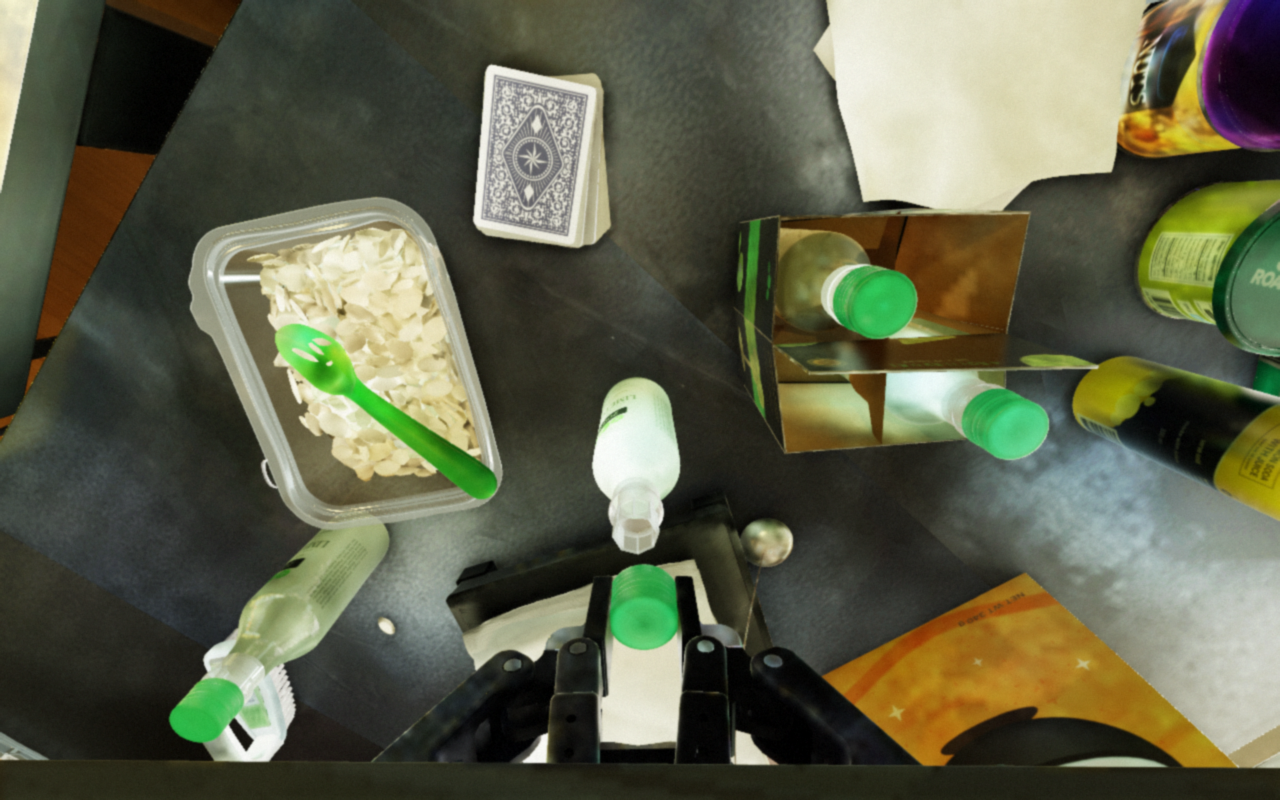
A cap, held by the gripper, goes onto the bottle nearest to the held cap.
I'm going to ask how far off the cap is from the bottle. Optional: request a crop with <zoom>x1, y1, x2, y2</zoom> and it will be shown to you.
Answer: <zoom>570, 480, 750, 660</zoom>
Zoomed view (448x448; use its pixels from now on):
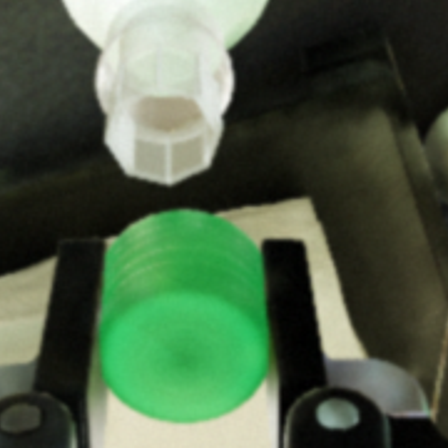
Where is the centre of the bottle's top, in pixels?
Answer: (163, 135)
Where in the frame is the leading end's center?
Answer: (183, 273)
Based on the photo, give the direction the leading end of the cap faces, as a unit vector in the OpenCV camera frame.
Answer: [0.01, -0.33, 0.95]
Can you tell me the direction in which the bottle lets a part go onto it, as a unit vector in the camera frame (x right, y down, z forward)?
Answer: [0.00, -0.33, 0.95]
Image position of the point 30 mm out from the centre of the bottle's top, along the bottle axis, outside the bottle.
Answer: (162, 247)
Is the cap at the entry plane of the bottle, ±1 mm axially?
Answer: no
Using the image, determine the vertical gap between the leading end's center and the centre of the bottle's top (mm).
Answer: 28.9
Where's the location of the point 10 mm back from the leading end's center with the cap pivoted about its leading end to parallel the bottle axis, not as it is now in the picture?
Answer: (184, 318)
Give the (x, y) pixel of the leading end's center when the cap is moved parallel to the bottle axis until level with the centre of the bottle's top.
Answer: (182, 162)
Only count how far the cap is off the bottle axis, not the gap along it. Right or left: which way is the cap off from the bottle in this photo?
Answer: It's off to the right.
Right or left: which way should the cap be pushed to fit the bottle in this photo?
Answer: It should be pushed to the left.
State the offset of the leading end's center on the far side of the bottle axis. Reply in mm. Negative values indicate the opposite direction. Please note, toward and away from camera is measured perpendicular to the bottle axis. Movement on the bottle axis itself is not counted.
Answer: 5.5
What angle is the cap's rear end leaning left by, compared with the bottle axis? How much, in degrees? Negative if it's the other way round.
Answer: 1
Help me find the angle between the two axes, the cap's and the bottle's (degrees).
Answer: 1
